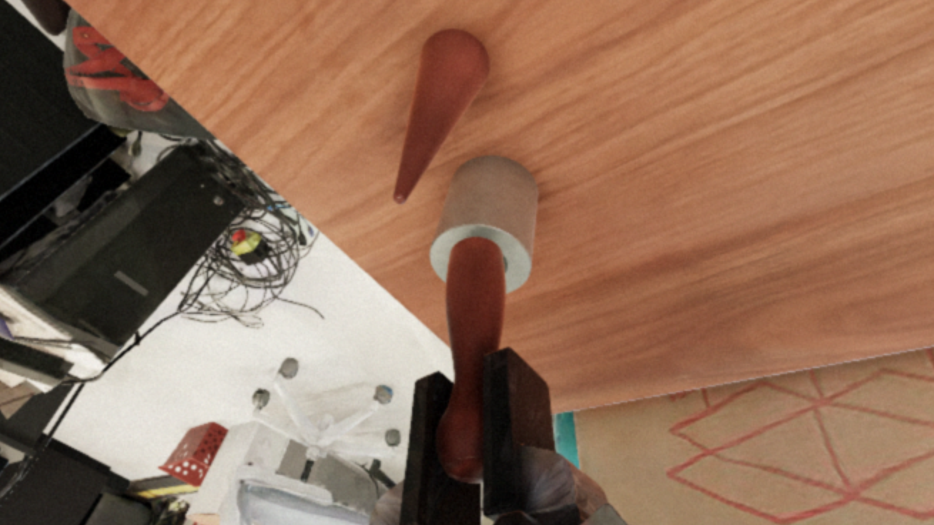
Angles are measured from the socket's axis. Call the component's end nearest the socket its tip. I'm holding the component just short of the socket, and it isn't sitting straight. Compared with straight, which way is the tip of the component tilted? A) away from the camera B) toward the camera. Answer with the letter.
A
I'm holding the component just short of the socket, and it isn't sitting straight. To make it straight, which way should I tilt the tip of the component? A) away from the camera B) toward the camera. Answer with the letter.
B
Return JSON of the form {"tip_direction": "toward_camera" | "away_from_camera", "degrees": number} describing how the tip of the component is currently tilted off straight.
{"tip_direction": "away_from_camera", "degrees": 3}
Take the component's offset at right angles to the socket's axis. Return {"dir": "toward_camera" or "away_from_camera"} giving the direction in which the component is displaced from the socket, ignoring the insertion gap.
{"dir": "toward_camera"}
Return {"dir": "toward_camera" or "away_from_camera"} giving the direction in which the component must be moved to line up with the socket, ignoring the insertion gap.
{"dir": "away_from_camera"}
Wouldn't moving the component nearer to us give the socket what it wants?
No
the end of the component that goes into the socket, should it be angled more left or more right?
right
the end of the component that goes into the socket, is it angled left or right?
left
